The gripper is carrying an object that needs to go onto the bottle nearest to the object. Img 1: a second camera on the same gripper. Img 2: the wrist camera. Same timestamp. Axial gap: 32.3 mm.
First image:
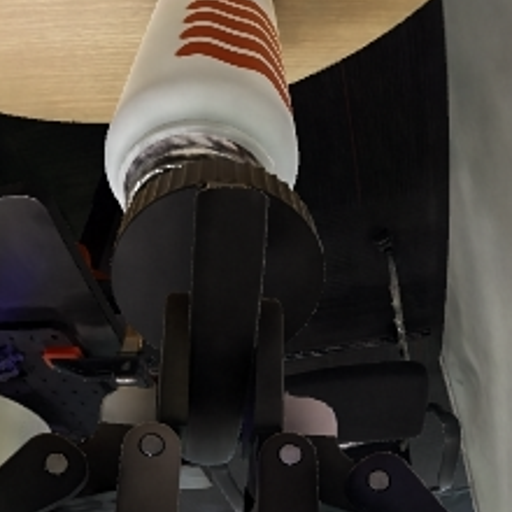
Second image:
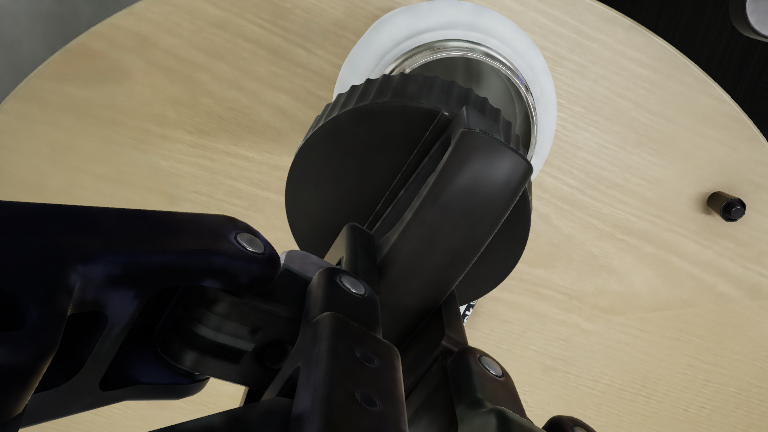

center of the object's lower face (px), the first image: (217, 252)
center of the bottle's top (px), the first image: (195, 219)
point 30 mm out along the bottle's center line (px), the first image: (190, 273)
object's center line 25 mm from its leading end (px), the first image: (218, 290)
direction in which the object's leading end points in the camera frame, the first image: [0.01, -0.28, 0.96]
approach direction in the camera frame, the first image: [0.05, -0.55, 0.83]
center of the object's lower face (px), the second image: (413, 182)
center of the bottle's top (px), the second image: (453, 136)
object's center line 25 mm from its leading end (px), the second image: (401, 227)
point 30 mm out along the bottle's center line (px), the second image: (464, 155)
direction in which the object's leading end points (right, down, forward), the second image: [0.17, -0.53, 0.83]
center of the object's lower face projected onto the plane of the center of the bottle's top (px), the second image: (408, 158)
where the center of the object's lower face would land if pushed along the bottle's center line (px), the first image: (220, 193)
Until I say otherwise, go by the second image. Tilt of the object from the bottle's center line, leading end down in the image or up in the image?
up
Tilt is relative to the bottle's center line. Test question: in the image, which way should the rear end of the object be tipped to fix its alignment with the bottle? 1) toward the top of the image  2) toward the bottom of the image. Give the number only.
1
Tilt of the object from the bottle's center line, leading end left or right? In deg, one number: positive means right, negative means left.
10
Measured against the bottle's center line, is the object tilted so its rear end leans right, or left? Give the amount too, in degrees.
10 degrees left
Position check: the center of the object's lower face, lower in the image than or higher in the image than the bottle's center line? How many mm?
8 mm lower
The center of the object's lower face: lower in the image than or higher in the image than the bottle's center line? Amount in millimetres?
8 mm lower
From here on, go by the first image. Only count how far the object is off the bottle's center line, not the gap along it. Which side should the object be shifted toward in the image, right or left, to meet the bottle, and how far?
Left, 9 mm
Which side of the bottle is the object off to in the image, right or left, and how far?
Right, 9 mm
